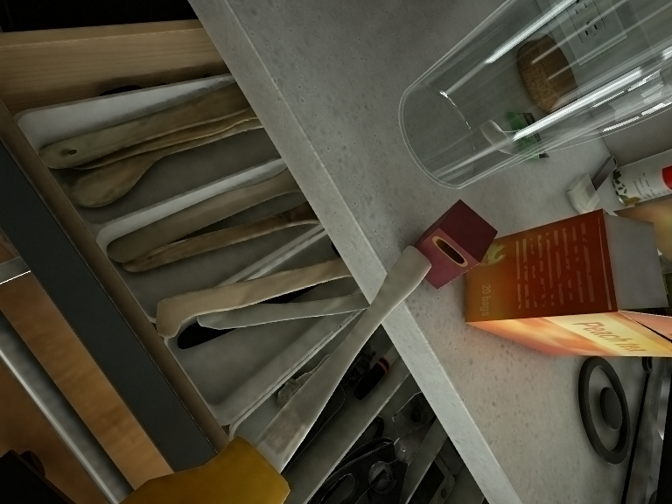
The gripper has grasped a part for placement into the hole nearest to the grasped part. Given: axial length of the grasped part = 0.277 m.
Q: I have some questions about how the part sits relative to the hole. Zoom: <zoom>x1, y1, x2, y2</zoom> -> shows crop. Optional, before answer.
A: <zoom>350, 210, 490, 350</zoom>
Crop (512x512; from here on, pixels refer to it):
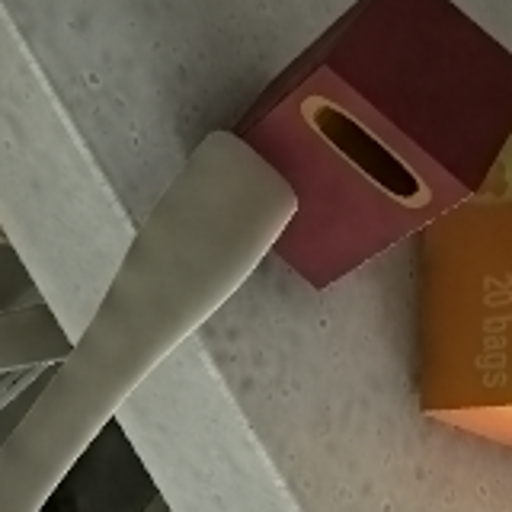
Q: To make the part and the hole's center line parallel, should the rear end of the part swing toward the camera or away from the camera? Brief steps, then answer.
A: Leading end at (257, 164)
50 mm back along its center line: (141, 320)
If it were straight, that would be at (128, 334)
The difference has a component of 16.7 px toward the camera
At about 3.25 px/mm, that's 16.7 / 3.25 = 5.1 mm
Its rear end leans asin(5.1 / 50) = 6° that way, so its leading end points away from the camera
=> Away
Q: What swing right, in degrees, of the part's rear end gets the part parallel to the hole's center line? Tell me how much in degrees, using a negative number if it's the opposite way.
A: -1
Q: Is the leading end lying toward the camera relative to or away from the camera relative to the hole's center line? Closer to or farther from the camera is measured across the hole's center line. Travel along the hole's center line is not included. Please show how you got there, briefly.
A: Leading end at (257, 164), hole at (365, 151)
Gap along the axis ≈ 5.8 mm
Pushed straight in, it lands at (270, 146)
Its miss has a component of 48.0 px away from the camera
Scale that way ≈ 3.73 px/mm
Offset = 48.0 / 3.73 = 12.9 mm
=> Away
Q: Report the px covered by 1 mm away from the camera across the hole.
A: 3.9
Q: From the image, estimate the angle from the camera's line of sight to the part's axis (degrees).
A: 41 deg
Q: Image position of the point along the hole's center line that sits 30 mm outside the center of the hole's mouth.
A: (296, 252)
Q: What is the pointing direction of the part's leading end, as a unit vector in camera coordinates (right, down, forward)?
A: [0.56, -0.53, 0.64]
